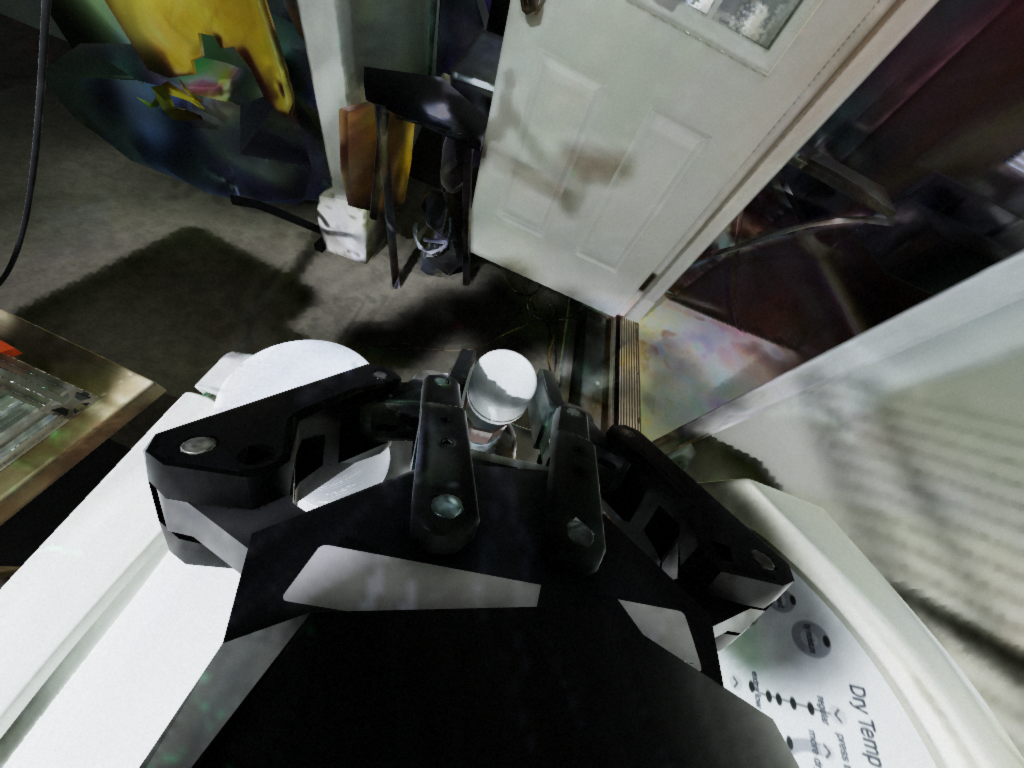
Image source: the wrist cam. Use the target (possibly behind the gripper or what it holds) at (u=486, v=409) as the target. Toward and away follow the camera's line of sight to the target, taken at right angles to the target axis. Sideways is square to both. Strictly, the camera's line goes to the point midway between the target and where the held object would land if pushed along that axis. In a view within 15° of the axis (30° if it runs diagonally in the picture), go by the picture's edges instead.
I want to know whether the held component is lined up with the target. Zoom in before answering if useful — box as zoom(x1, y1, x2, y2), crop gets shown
zoom(450, 340, 580, 470)
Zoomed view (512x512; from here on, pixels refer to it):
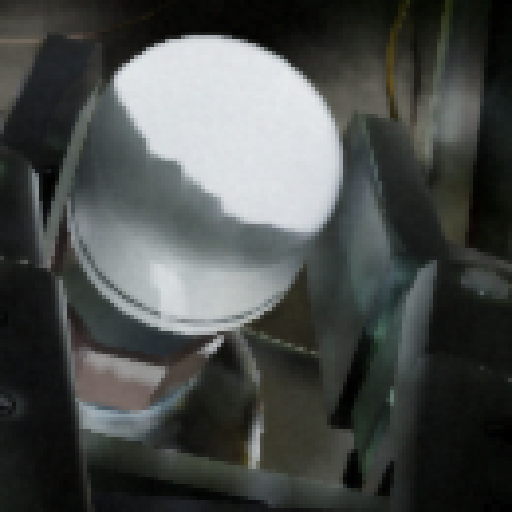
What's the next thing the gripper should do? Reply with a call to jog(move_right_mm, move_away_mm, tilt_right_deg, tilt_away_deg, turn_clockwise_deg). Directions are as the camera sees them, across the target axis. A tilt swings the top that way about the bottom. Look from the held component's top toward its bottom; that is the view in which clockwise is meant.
jog(-1.7, -6.6, 1, 5, 0)
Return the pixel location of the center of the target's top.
(145, 273)
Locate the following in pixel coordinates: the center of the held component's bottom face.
(189, 216)
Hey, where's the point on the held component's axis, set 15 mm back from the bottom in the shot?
(214, 166)
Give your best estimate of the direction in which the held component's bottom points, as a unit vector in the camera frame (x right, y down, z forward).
[-0.23, 0.42, 0.88]
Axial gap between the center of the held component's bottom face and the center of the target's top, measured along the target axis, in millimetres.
6 mm
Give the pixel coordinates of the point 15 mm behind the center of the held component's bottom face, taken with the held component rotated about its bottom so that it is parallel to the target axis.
(220, 159)
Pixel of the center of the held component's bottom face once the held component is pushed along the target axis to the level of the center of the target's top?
(178, 239)
